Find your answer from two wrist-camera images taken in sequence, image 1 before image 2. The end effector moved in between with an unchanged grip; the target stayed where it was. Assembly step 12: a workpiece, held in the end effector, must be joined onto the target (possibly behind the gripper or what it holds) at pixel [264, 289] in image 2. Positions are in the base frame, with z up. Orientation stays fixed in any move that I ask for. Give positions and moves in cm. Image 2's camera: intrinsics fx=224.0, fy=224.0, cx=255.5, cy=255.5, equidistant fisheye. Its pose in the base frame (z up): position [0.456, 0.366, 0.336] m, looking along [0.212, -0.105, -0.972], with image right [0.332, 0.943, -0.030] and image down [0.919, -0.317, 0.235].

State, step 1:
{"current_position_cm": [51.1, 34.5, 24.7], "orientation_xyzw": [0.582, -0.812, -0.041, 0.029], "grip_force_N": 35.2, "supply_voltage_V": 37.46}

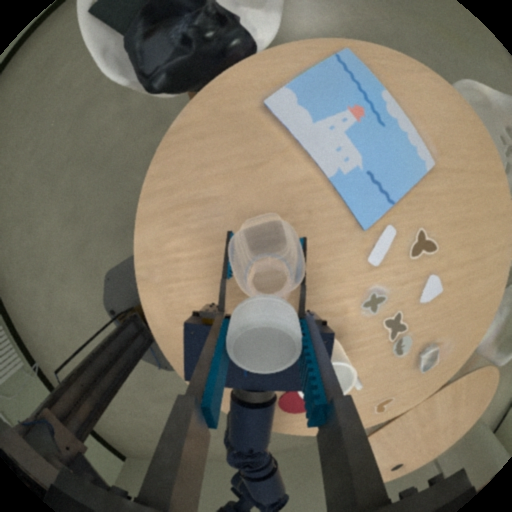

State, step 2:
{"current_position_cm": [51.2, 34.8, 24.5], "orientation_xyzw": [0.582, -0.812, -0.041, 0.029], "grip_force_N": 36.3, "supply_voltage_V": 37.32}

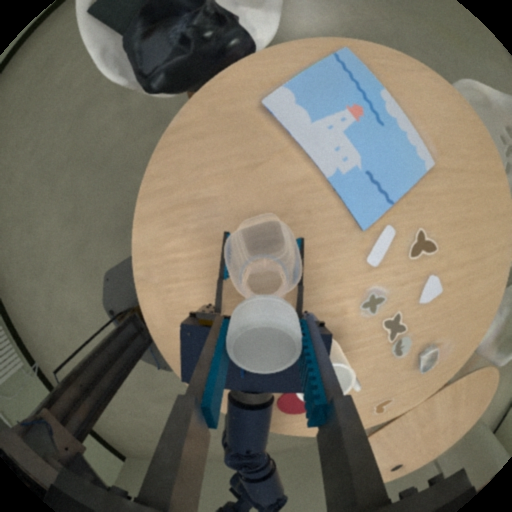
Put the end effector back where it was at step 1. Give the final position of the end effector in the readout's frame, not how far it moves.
[51.1, 34.5, 24.7]
